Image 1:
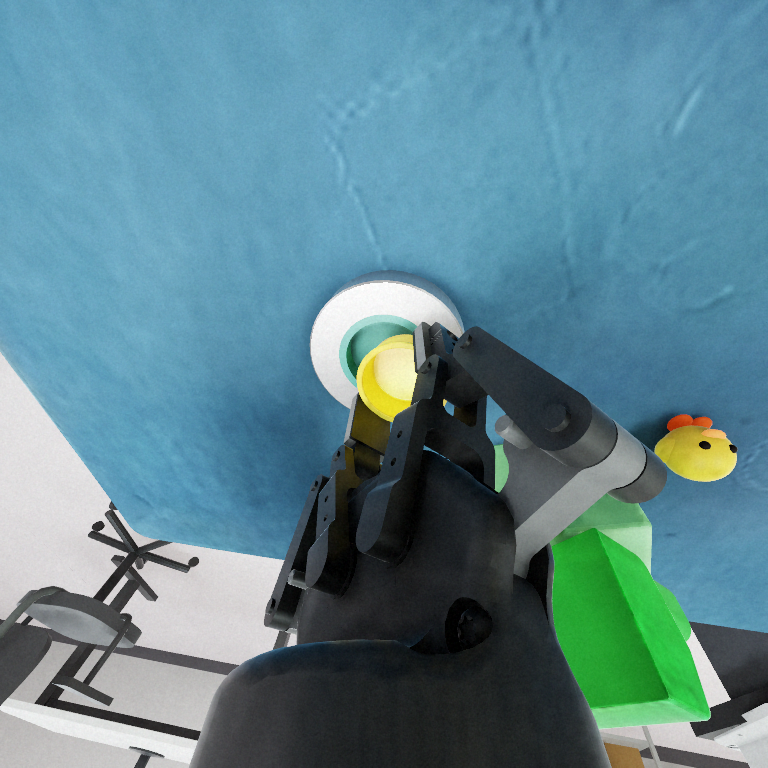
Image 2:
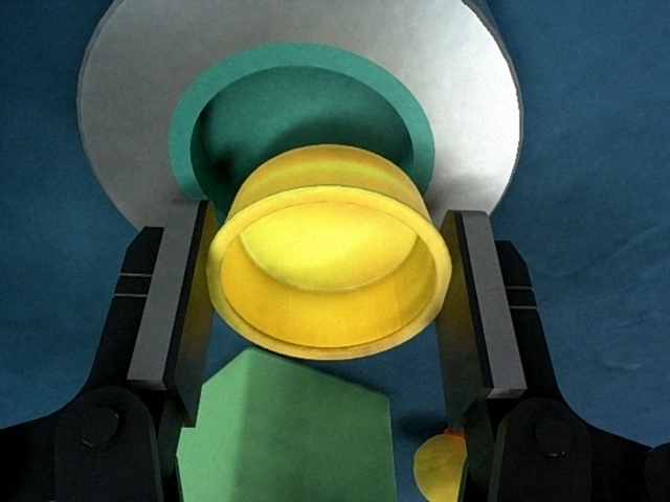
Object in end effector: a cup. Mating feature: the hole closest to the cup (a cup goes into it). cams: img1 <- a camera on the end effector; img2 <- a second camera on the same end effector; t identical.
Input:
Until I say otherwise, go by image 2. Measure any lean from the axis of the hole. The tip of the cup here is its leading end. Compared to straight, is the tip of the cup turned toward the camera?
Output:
No
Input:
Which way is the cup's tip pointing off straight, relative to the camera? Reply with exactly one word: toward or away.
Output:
away
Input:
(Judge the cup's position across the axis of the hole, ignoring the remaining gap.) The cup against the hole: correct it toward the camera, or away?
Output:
toward the camera
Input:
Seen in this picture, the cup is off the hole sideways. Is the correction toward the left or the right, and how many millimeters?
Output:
Toward the left, 6.1 mm
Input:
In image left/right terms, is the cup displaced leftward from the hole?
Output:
No
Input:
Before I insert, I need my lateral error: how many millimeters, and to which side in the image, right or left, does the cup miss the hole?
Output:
6.1 mm, right
